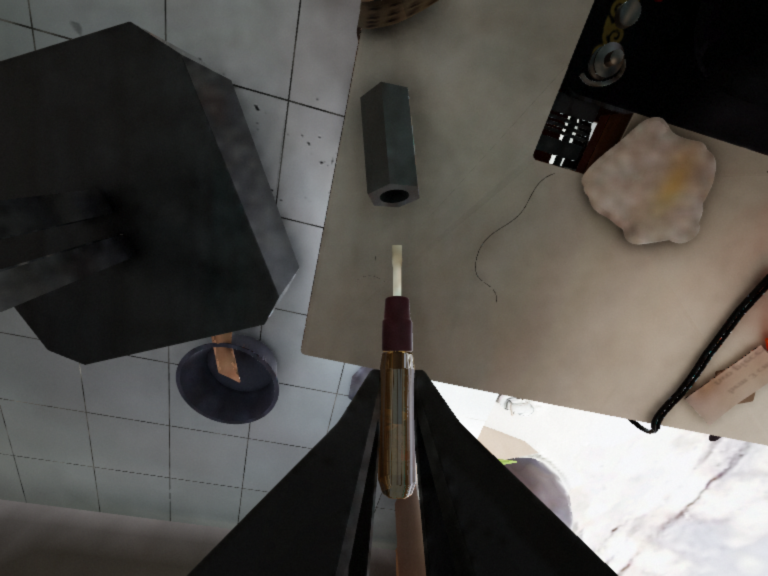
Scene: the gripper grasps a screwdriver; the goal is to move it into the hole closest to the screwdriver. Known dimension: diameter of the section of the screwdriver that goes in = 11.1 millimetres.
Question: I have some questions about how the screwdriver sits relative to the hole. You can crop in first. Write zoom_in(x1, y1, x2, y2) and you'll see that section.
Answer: zoom_in(310, 150, 500, 340)
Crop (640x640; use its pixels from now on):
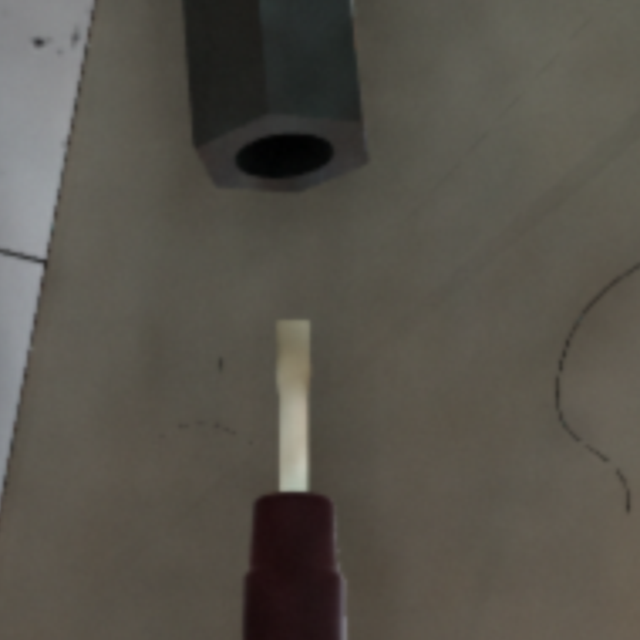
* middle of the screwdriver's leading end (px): [293, 320]
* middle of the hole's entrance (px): [284, 156]
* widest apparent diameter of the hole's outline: 100 px
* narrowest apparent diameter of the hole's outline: 44 px
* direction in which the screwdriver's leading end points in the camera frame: [0.01, -0.96, 0.28]
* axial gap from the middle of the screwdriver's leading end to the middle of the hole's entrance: 21.0 mm
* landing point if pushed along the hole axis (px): [278, 155]
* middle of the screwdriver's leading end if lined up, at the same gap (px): [298, 321]
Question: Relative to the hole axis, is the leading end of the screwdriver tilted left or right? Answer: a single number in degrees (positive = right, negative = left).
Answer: 4.5
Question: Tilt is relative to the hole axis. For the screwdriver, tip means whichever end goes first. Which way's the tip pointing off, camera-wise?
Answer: Away from the camera.
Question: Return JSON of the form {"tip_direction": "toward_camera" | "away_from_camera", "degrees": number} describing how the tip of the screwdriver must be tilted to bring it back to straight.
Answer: {"tip_direction": "toward_camera", "degrees": 7.6}
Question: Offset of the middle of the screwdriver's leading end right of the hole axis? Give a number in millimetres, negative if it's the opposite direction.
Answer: -0.6
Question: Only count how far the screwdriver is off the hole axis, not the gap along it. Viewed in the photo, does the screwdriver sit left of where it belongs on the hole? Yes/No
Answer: Yes
